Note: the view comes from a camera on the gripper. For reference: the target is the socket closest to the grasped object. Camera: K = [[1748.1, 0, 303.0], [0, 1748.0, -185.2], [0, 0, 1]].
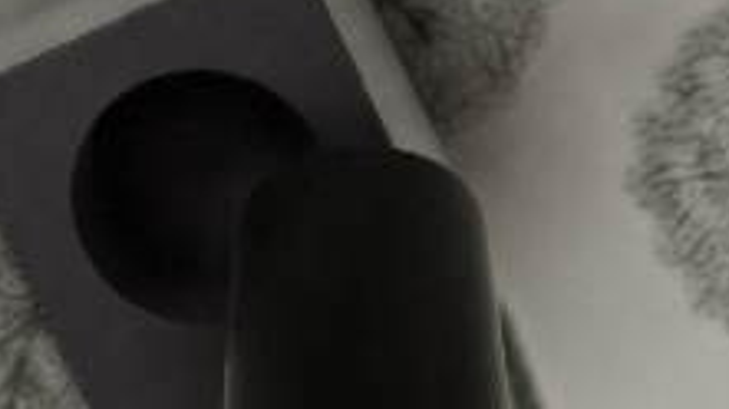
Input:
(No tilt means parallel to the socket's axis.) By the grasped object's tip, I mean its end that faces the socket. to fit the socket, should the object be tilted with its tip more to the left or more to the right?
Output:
right

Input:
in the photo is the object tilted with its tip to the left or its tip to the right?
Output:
left

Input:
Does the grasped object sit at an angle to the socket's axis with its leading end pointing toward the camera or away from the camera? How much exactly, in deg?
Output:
Toward, 23°

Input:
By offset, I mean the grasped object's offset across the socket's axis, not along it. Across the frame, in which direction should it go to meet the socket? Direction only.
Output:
left

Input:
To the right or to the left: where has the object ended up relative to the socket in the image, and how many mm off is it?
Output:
To the right, 13.4 mm
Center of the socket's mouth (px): [201, 198]
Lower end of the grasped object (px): [361, 241]
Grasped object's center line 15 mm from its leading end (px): [365, 390]
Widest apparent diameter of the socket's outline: 264 px
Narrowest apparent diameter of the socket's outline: 252 px
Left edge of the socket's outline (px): [71, 173]
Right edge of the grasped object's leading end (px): [486, 255]
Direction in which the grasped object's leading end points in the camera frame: [0.01, -0.51, 0.86]
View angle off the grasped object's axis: 44°
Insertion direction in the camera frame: [0.05, -0.12, 0.99]
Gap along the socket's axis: 6.0 mm
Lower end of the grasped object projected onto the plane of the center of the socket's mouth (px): [362, 215]
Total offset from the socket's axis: 13.5 mm
